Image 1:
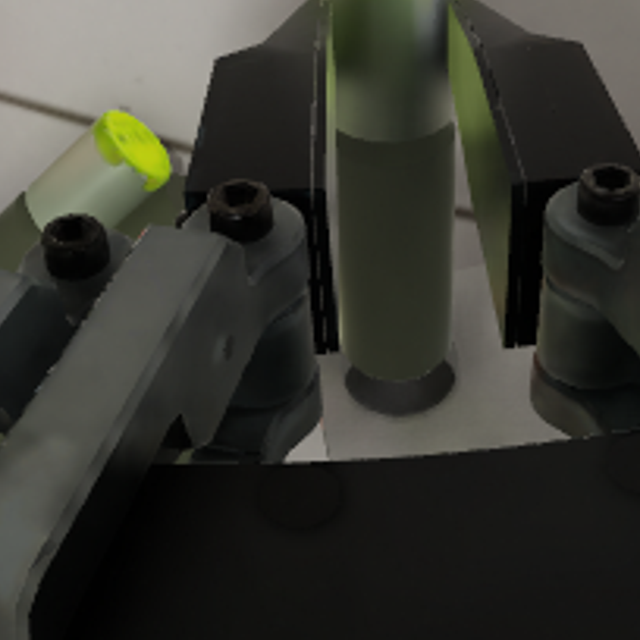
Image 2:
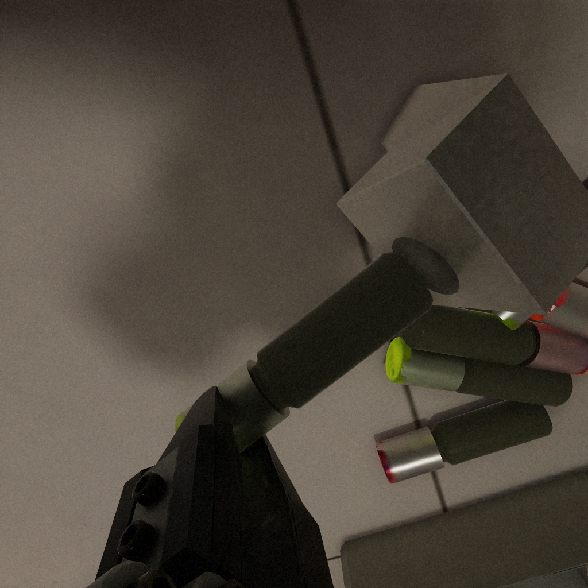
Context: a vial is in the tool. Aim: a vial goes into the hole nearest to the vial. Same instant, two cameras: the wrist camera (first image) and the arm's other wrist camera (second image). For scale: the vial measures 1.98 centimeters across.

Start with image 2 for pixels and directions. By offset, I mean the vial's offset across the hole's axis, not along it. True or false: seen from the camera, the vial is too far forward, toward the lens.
False
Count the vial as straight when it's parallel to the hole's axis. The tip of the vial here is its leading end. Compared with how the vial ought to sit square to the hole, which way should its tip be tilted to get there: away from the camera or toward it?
Away from the camera
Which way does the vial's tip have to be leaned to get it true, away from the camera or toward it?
Away
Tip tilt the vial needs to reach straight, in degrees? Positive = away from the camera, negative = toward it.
+14°
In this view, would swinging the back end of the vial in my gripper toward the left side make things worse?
Yes
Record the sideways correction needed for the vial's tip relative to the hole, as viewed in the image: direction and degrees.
Left, 10°
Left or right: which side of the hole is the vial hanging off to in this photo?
left
